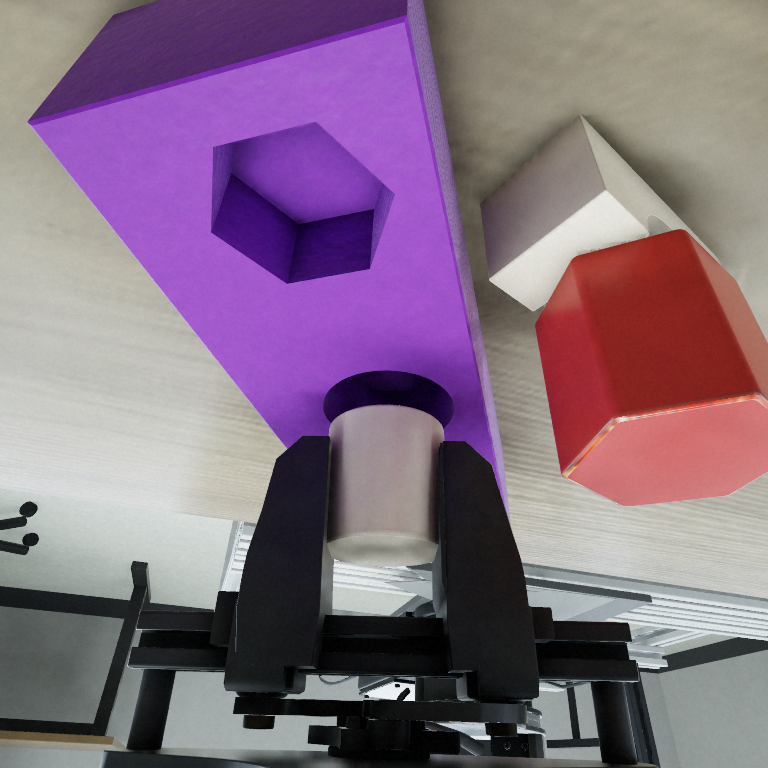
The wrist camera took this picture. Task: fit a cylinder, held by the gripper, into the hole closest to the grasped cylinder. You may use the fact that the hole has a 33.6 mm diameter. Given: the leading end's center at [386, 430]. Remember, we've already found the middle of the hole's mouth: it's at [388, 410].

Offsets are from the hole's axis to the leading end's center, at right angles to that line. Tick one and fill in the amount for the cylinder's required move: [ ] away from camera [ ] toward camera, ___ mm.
Toward camera, 1.9 mm

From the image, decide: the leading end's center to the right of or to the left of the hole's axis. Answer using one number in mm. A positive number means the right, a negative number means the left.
-0.3

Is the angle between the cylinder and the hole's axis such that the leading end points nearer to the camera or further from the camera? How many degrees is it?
nearer, 5°

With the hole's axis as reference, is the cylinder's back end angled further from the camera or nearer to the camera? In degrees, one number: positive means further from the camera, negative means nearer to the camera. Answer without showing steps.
5
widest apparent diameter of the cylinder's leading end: 114 px
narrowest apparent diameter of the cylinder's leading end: 51 px
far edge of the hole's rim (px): [387, 443]
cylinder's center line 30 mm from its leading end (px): [383, 549]
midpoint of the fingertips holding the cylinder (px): [385, 456]
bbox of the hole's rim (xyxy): [323, 370, 453, 443]
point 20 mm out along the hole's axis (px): [386, 481]
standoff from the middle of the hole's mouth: 4.9 mm
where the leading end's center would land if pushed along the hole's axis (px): [387, 414]
